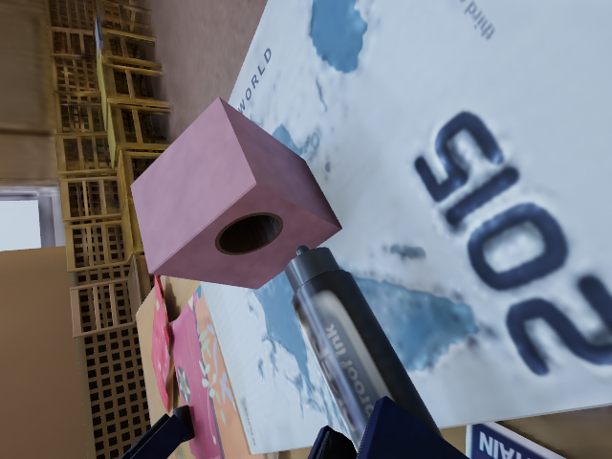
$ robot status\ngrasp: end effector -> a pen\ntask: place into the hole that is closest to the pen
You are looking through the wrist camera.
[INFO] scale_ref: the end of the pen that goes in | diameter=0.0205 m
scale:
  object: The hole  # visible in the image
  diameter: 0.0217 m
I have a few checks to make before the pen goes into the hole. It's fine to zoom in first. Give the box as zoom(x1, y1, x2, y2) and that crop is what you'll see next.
zoom(130, 119, 470, 459)
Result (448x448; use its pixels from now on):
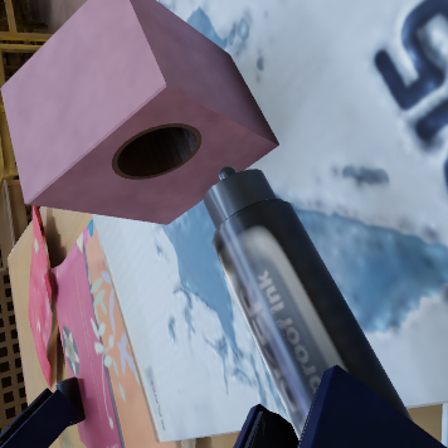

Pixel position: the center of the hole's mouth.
x=158, y=153

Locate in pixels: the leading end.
x=223, y=167

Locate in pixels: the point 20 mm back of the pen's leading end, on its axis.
x=260, y=240

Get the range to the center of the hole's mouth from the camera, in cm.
12.6 cm

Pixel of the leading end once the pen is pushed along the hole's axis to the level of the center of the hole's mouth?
x=203, y=124

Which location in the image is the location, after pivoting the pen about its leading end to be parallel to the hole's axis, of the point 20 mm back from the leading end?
x=257, y=240

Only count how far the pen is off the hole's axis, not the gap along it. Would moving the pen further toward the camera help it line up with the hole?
No

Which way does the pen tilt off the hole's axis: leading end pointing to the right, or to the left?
left

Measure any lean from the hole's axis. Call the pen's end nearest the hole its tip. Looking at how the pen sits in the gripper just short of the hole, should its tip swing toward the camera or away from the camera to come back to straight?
Its tip should swing 1.8° away from the camera.

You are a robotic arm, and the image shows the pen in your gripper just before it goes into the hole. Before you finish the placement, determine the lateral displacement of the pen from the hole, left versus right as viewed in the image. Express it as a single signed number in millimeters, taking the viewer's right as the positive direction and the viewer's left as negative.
+13.8 mm
